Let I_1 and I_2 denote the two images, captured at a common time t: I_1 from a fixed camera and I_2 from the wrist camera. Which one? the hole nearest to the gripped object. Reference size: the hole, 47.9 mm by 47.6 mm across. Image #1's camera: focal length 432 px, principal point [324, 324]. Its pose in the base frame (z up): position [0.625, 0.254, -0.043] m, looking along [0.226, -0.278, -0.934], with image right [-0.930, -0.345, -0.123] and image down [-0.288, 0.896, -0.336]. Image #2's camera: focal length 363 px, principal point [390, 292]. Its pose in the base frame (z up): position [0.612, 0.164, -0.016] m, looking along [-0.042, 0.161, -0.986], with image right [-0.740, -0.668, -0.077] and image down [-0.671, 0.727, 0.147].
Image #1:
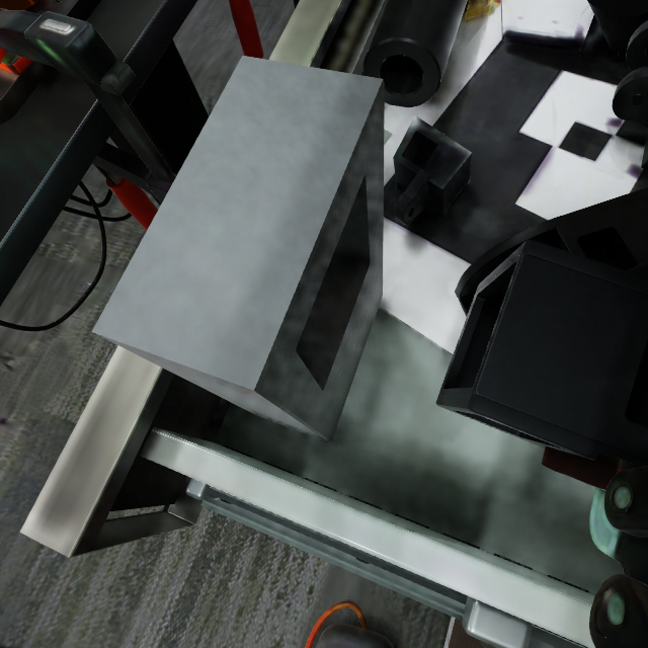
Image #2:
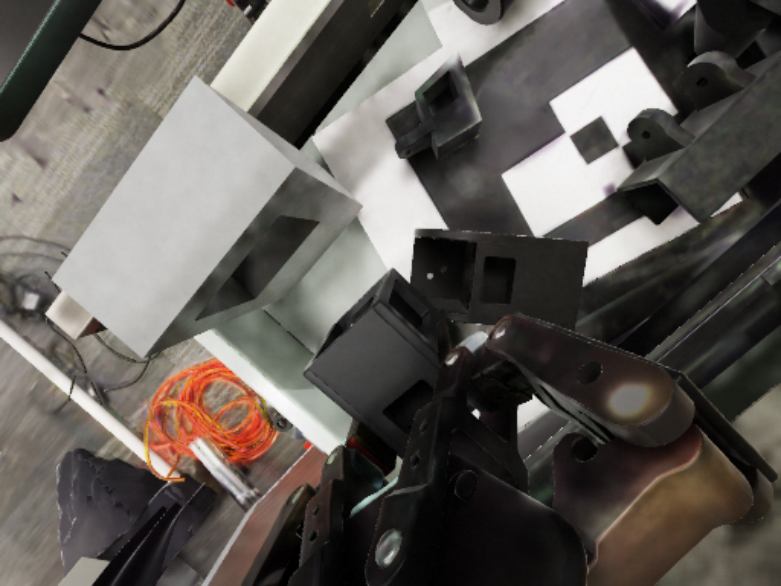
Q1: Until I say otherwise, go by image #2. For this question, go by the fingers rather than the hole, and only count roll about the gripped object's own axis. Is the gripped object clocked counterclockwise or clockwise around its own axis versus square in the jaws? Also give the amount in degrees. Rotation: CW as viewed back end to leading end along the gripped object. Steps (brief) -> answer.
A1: Across its leading end, its midline runs from [317, 347] to [386, 280]
Square in the fingers, that would run from [317, 348] to [387, 279]
So it's rolled about 1° counterclockwise
Answer: counterclockwise, 1°

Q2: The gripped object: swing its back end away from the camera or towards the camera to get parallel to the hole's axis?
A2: towards

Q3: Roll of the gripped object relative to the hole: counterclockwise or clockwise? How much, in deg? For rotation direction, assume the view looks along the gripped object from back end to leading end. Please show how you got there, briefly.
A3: Across its leading end, its midline runs from [317, 347] to [386, 280]
Matched to the hole, that would run from [315, 350] to [387, 278]
So it's rolled about 9° counterclockwise
Answer: counterclockwise, 9°

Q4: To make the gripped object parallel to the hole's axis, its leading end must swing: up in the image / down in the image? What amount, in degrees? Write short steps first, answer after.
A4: Leading end at [350, 315]
30 mm back along its center line: [401, 361]
If it were straight, that would be at [402, 362]
The difference has a component of 0.3 px down in the image
At about 2.32 px/mm, that's 0.3 / 2.32 = 0.1 mm
Its back end leans asin(0.1 / 30) = 0° that way
Answer: 0°

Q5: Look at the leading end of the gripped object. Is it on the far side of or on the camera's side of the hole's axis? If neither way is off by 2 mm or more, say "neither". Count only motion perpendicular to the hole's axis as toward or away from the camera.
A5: far side
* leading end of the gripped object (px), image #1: [474, 333]
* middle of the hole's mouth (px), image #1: [341, 296]
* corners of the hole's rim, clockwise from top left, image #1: [365, 173], [370, 263], [323, 391], [295, 350]
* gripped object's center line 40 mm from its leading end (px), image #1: [614, 385]
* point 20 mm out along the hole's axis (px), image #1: [410, 316]
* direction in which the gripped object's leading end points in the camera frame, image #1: [-0.92, -0.36, 0.13]
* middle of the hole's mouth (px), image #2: [265, 264]
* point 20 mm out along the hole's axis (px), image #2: [303, 298]
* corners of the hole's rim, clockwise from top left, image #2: [279, 214], [320, 221], [255, 298], [192, 321]
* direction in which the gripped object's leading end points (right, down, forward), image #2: [-0.72, -0.68, -0.15]
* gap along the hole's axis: 38.2 mm
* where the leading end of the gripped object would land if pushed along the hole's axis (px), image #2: [283, 254]
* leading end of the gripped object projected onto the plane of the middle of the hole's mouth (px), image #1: [349, 297]

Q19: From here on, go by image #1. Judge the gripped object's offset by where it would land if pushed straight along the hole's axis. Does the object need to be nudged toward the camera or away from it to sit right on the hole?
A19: Toward it

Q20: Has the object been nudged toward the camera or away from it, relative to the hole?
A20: Away from it
